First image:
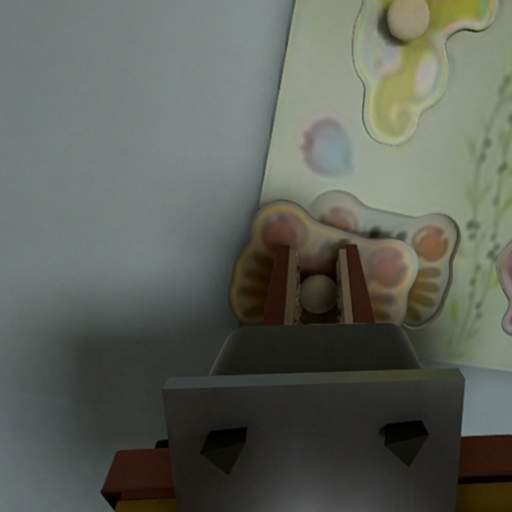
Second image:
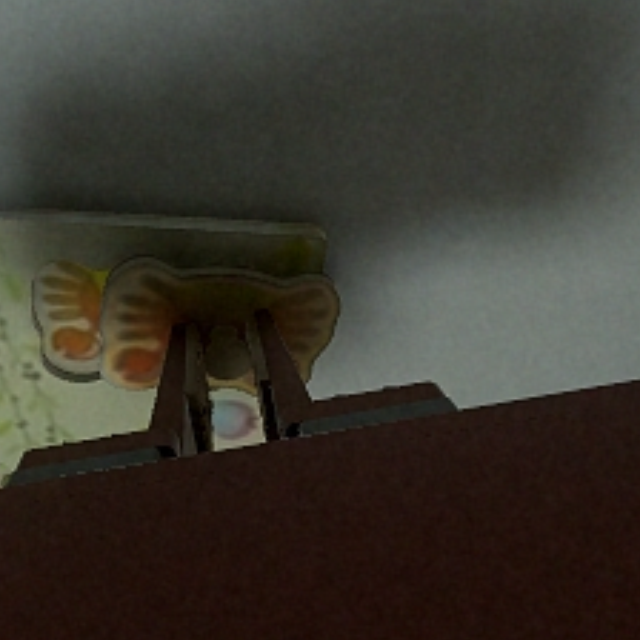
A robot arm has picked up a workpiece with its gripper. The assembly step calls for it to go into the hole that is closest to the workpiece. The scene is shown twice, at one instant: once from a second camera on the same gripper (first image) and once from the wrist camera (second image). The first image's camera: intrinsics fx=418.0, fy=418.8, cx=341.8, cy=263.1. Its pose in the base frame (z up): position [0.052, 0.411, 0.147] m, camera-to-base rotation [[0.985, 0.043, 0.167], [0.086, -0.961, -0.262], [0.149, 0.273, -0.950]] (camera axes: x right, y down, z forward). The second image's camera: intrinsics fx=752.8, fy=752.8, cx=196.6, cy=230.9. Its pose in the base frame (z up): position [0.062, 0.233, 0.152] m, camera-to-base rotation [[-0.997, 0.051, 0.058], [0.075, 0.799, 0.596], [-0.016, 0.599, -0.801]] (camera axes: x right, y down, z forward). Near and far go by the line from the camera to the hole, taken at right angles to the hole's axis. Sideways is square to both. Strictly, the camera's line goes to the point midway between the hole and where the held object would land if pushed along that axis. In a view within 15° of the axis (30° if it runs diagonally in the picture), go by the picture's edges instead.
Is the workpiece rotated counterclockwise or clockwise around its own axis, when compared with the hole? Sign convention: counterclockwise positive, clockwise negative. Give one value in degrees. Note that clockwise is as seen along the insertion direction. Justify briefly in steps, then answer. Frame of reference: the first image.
Across its leading end, its midline runs from (238, 252) to (404, 307)
Matched to the hole, that would run from (236, 260) to (407, 300)
So it's rolled about 6° clockwise
Answer: -6

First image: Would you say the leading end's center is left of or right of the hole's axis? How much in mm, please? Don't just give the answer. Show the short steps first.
Leading end at (324, 280), hole at (377, 263)
Gap along the axis ≈ 5.5 mm
Pushed straight in, it lands at (322, 275)
Its miss has a component of 54.0 px left
Scale that way ≈ 2.82 px/mm
Offset = 54.0 / 2.82 = 19.1 mm
Answer: Left, 19.1 mm

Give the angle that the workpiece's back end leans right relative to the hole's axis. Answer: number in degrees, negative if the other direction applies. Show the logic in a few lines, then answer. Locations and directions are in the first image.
Leading end at (324, 280)
10 mm back along its center line: (324, 289)
If it were straight, that would be at (327, 290)
The difference has a component of 1.9 px left
At about 3.16 px/mm, that's 1.9 / 3.16 = 0.6 mm
Its back end leans asin(0.6 / 10) = 3° that way, so its leading end points right
Answer: -3

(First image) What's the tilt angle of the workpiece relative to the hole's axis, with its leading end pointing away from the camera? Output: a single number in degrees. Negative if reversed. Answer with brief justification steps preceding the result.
Leading end at (324, 280)
10 mm back along its center line: (324, 289)
If it were straight, that would be at (327, 290)
The difference has a component of 2.2 px closer to the camera
At about 2.97 px/mm, that's 2.2 / 2.97 = 0.7 mm
Its back end leans asin(0.7 / 10) = 4° that way, so its leading end points farther from the camera
Answer: 4
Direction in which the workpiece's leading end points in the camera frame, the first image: [-0.06, -0.24, 0.97]
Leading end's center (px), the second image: (215, 327)
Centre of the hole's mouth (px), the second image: (143, 331)
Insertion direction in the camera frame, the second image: [0.02, -0.60, 0.80]
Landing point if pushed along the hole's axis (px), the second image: (215, 312)

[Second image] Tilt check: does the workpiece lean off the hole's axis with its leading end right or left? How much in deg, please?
Left, 5 deg
